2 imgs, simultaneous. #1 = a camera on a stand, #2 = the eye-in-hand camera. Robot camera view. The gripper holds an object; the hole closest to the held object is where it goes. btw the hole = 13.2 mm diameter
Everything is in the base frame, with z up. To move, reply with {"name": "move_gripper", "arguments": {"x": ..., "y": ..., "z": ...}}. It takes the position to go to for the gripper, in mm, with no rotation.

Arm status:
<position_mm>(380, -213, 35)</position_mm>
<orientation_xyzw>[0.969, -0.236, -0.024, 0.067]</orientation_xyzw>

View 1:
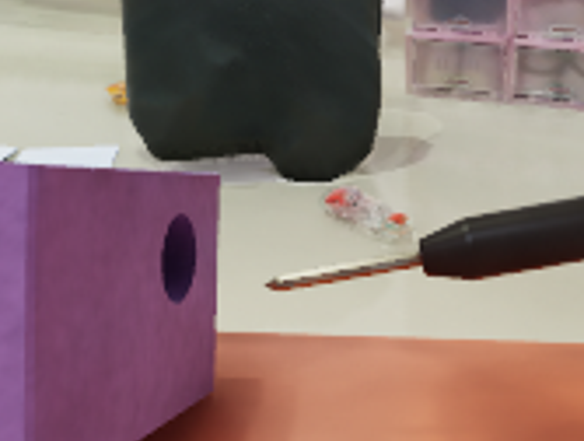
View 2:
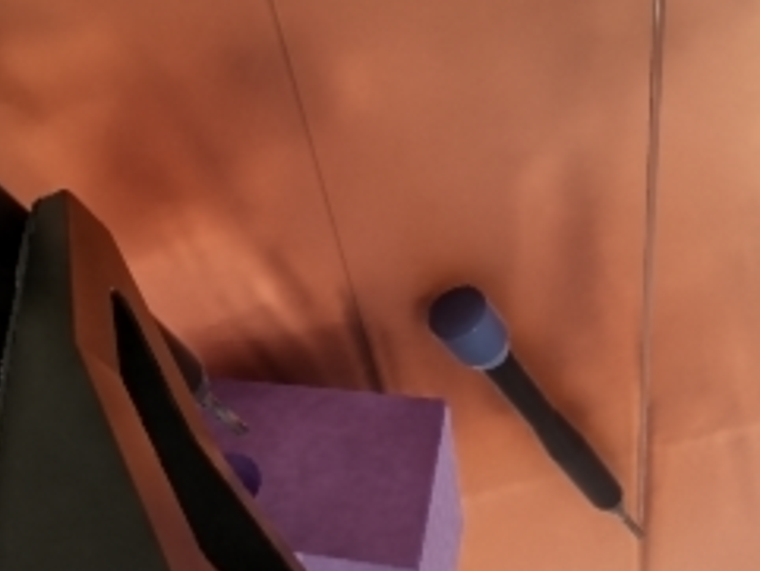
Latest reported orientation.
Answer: [0.969, -0.236, -0.024, 0.067]
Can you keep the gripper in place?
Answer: {"name": "move_gripper", "arguments": {"x": 380, "y": -213, "z": 35}}
